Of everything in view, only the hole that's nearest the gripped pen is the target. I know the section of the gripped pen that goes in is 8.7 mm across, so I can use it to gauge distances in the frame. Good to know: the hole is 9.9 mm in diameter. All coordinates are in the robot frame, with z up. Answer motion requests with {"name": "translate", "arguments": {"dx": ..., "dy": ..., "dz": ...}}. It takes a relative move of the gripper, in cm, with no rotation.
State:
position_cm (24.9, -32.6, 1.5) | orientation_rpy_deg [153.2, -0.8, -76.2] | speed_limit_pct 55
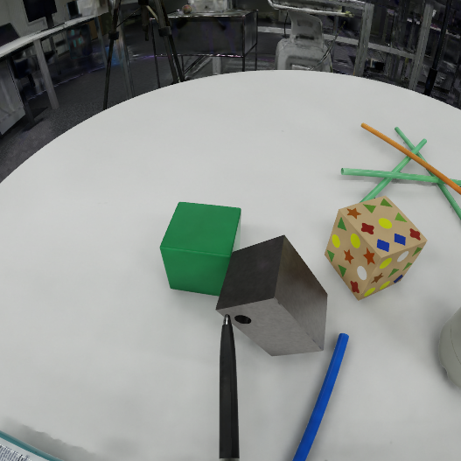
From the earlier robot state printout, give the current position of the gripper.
(24.9, -32.6, 1.5)
